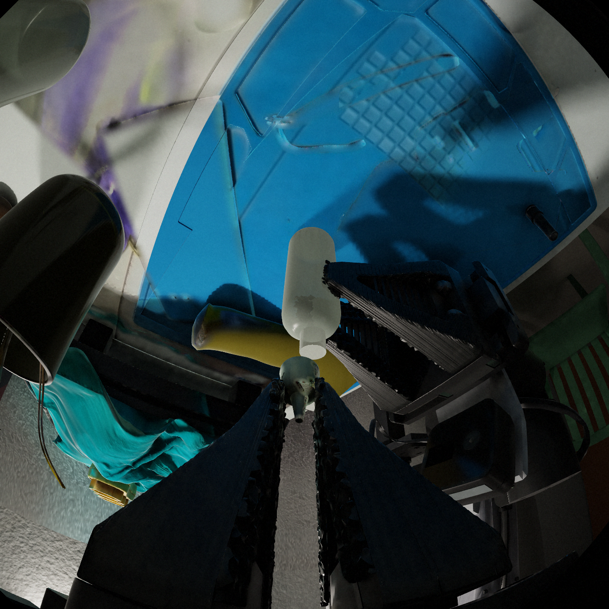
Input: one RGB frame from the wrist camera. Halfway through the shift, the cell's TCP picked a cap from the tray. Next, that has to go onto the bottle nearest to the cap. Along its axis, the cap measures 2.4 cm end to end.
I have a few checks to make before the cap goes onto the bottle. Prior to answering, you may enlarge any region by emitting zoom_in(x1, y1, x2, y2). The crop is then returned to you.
zoom_in(240, 290, 390, 440)
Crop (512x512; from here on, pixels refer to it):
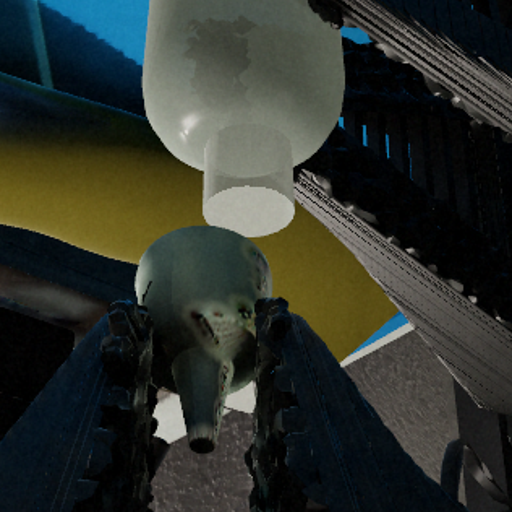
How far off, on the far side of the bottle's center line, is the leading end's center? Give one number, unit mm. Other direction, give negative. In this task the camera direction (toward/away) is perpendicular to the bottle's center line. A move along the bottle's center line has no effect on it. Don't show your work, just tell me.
-3.1
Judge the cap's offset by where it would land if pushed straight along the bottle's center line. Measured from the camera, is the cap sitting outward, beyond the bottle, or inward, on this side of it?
Inward
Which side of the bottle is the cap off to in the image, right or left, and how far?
Left, 5.0 mm
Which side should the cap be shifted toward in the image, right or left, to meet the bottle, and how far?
Right, 5.0 mm
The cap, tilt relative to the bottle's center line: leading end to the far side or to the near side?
far side
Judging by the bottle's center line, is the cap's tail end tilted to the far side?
no
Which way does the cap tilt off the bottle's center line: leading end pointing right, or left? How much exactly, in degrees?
left, 1°
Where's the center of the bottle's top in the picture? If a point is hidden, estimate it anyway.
(248, 212)
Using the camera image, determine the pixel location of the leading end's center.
(204, 278)
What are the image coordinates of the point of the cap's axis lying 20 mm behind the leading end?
(201, 414)
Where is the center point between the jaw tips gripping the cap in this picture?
(203, 352)
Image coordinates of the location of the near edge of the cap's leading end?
(203, 224)
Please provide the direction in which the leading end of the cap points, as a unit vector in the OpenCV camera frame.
[0.00, -0.45, 0.89]
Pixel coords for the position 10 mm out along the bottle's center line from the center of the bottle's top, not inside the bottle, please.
(249, 286)
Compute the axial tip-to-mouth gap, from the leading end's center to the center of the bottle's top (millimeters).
10.9 mm
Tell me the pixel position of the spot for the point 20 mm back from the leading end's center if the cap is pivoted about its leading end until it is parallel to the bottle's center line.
(199, 451)
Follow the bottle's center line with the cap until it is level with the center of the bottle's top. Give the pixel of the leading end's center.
(206, 197)
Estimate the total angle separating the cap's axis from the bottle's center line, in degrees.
20°
